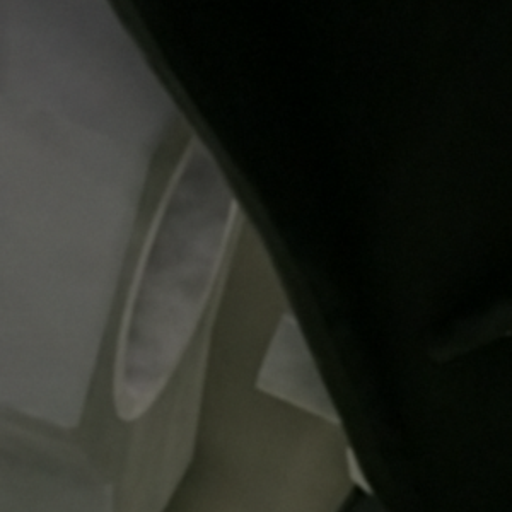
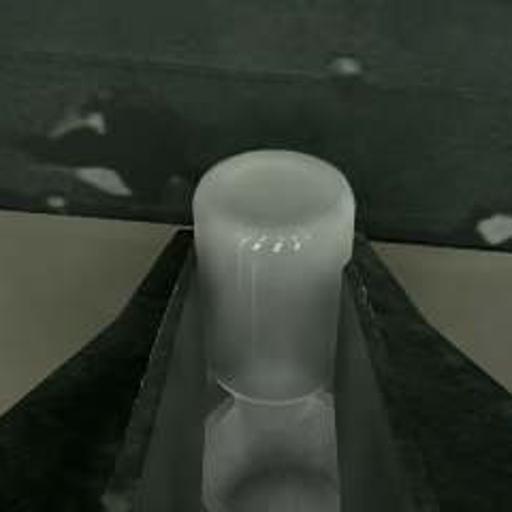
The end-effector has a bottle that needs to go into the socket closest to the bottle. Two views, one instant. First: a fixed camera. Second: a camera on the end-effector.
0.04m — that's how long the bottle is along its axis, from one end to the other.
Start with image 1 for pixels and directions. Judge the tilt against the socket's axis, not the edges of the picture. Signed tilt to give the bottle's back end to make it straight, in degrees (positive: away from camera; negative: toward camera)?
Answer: -5°

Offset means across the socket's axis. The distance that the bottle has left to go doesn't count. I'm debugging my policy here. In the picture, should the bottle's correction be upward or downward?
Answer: Upward

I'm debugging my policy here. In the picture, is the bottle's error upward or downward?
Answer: Downward

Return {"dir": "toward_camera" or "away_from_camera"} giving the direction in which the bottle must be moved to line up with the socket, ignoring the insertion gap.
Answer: {"dir": "toward_camera"}

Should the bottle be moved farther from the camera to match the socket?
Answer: No

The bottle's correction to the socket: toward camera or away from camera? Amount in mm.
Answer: Toward camera, 4.8 mm.

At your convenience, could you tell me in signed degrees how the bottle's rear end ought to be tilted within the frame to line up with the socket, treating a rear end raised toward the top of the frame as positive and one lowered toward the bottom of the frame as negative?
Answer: +5°
